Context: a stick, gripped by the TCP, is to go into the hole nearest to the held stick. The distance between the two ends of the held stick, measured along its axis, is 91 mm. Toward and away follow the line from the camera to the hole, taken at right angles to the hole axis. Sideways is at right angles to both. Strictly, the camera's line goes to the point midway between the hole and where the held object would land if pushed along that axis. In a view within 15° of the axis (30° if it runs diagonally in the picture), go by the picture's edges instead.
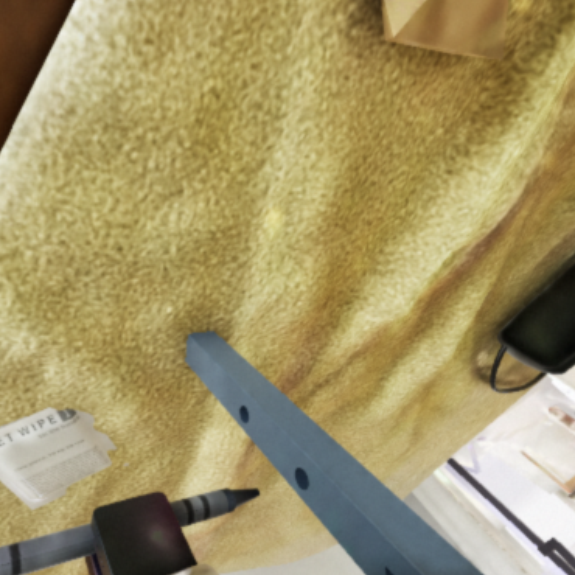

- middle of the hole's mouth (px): (301, 478)
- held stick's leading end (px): (258, 491)
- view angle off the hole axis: 56°
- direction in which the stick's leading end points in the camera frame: [0.86, -0.03, 0.50]
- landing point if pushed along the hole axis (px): (301, 479)
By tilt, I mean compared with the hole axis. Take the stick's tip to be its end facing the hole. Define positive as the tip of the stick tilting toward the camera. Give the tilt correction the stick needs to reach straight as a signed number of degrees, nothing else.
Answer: 8
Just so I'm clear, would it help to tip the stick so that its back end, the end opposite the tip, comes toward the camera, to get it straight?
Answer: No
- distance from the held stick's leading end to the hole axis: 0.1 mm
